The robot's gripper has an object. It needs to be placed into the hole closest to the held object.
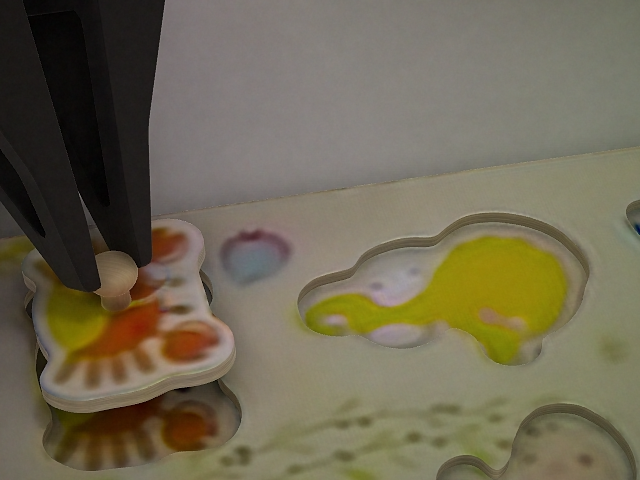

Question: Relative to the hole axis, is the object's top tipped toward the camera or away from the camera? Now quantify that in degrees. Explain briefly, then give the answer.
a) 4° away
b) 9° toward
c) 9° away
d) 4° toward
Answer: Bottom at (127, 315)
10 mm back along its center line: (121, 281)
If it were straight, that would be at (125, 286)
The difference has a component of 5.2 px away from the camera
At about 3.37 px/mm, that's 5.2 / 3.37 = 1.5 mm
Its top leans asin(1.5 / 10) = 9° that way, so its bottom points toward the camera
=> c

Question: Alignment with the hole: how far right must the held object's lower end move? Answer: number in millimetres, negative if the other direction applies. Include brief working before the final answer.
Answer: Bottom at (127, 315), hole at (131, 358)
Gap along the axis ≈ 6.6 mm
Pushed straight in, it lands at (127, 333)
Its miss has a component of 2.3 px left
Scale that way ≈ 4.39 px/mm
Offset = 2.3 / 4.39 = 0.5 mm
=> +0.5

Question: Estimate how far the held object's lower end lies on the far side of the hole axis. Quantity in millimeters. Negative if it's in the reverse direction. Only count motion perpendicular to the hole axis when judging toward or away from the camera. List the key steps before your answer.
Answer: Bottom at (127, 315), hole at (131, 358)
Gap along the axis ≈ 6.6 mm
Pushed straight in, it lands at (127, 333)
Its miss has a component of 24.5 px away from the camera
Scale that way ≈ 3.39 px/mm
Offset = 24.5 / 3.39 = 7.2 mm
=> +7.2

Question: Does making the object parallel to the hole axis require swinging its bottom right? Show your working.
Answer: Bottom at (127, 315)
10 mm back along its center line: (121, 281)
If it were straight, that would be at (125, 286)
The difference has a component of 4.5 px left
At about 4.49 px/mm, that's 4.5 / 4.49 = 1.0 mm
Its top leans asin(1.0 / 10) = 6° that way, so its bottom points right
=> No

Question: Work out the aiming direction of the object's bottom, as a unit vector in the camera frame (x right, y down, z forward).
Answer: [0.07, 0.77, 0.63]

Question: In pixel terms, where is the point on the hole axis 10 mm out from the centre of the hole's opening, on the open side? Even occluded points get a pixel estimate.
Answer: (130, 330)

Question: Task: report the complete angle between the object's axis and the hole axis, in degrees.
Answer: 11°
